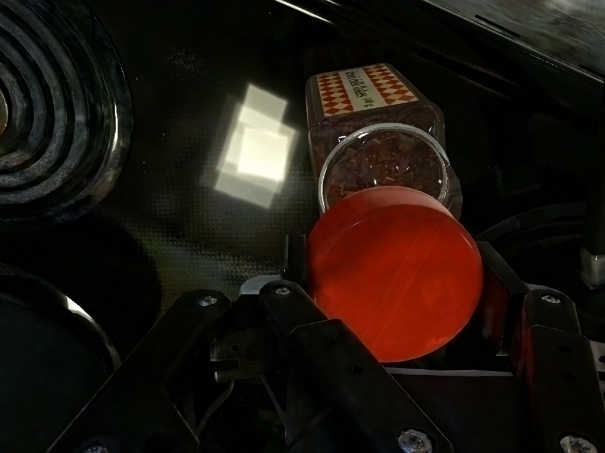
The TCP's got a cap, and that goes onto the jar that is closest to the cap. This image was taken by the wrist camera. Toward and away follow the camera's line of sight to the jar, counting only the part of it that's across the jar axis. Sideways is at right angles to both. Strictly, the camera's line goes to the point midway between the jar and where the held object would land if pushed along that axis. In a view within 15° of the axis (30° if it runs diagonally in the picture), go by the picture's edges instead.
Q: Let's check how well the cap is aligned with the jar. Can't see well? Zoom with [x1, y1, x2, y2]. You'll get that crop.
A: [250, 80, 590, 420]
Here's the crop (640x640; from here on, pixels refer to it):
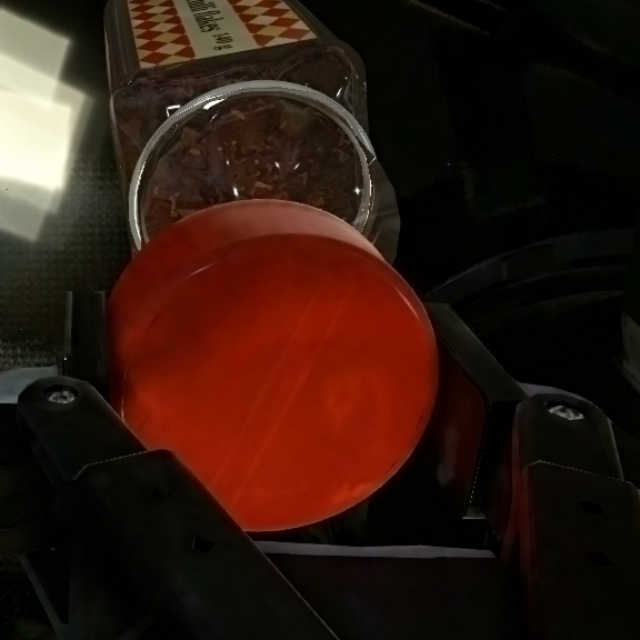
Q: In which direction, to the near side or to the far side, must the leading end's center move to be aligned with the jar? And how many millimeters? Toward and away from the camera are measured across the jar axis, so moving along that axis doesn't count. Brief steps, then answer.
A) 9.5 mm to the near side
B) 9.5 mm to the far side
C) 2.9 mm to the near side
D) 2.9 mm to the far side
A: Leading end at (249, 341), jar at (271, 244)
Gap along the axis ≈ 15.9 mm
Pushed straight on, it lands at (237, 300)
Its miss has a component of 42.0 px to the far side
Scale that way ≈ 4.4 px/mm
Offset = 42.0 / 4.4 = 9.5 mm
So: A
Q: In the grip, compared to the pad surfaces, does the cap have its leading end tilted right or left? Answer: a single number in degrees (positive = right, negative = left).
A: -3
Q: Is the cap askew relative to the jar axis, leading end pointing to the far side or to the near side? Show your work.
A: Leading end at (249, 341)
20 mm back along its center line: (274, 392)
If it were straight, that would be at (268, 404)
The difference has a component of 9.0 px to the near side
At about 4.91 px/mm, that's 9.0 / 4.91 = 1.8 mm
Its tail end leans asin(1.8 / 20) = 5° that way, so its leading end points to the far side
So: Far side
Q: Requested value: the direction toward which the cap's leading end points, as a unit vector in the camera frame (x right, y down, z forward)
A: [-0.05, -0.35, 0.93]
